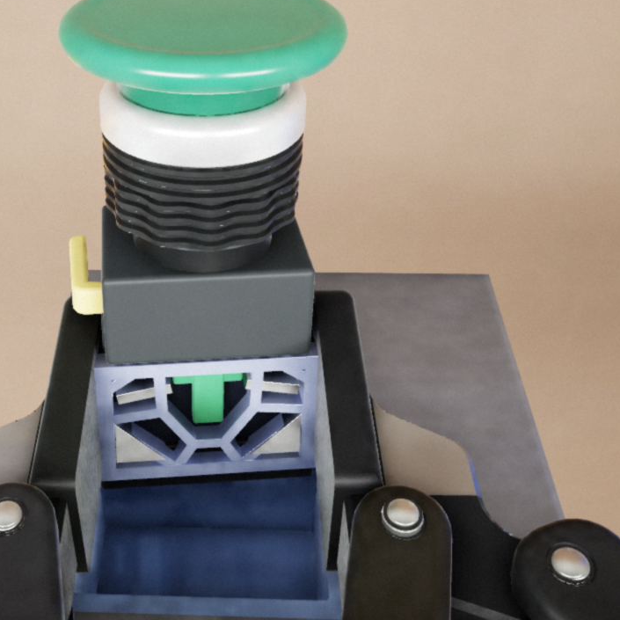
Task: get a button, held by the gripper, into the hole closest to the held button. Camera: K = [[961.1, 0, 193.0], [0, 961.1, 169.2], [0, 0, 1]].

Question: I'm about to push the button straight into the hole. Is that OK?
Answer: No. Tilt the button's rear end 8° closer to the camera, pivoting on its leading end. Twist it 8° clockwise, as seen from its rear end. Move the button 9.4 mm closer to the camera. Then guide it straight in.
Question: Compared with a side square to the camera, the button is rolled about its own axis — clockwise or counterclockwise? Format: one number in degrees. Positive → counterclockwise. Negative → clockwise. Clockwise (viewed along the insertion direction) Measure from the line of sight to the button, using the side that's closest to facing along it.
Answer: 5
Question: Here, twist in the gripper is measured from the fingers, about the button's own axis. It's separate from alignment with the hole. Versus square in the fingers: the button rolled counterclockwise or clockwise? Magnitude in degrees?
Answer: Counterclockwise, 7°
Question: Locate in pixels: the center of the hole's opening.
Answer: (203, 518)
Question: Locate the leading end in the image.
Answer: (201, 439)
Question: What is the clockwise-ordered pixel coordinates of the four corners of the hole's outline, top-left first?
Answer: (96, 448), (318, 453), (329, 600), (72, 593)
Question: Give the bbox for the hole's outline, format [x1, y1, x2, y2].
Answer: [72, 448, 329, 600]
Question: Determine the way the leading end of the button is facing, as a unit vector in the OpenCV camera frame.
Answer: [0.00, 0.89, 0.45]
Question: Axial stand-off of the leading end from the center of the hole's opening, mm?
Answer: 9.1 mm
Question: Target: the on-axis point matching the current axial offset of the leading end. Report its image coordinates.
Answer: (202, 484)
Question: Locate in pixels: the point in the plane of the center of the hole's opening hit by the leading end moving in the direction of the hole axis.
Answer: (203, 473)
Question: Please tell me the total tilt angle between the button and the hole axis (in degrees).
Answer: 8°
